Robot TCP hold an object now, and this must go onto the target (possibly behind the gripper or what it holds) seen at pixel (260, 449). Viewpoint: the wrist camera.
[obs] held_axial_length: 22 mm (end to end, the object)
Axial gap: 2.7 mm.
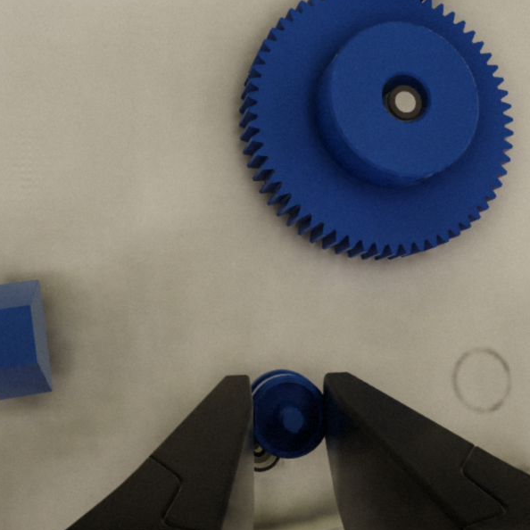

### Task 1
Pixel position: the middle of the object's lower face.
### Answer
(281, 408)
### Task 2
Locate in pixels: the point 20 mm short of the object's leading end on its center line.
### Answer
(291, 419)
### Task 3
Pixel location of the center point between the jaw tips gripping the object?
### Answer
(280, 404)
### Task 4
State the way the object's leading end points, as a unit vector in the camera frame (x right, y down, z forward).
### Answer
[-0.04, 0.14, 0.99]
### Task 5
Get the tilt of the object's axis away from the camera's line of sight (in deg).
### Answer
6.7°
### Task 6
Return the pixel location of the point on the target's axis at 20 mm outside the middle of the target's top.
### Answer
(287, 468)
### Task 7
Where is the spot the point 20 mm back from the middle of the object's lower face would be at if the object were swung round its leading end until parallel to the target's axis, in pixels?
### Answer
(312, 420)
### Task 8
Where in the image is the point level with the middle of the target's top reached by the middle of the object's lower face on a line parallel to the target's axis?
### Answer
(277, 407)
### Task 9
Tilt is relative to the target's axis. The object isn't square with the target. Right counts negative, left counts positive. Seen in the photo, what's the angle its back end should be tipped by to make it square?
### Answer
-9.3°
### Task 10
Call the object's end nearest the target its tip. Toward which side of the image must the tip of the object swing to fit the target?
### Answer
Left
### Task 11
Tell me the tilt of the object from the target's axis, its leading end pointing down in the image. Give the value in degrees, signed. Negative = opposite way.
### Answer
+0.5
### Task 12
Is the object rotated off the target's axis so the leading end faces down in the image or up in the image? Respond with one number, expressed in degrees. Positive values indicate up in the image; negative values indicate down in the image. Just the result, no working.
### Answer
-0.5
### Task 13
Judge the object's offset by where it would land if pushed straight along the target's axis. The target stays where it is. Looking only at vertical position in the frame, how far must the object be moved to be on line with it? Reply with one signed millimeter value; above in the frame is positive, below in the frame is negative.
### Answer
-7.7 mm
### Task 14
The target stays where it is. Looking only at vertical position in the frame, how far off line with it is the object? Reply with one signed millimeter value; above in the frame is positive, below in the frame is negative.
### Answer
+7.7 mm
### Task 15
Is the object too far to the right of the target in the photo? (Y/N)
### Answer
Y
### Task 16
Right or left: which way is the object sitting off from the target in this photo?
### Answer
right
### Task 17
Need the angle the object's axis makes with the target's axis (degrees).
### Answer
9.3°
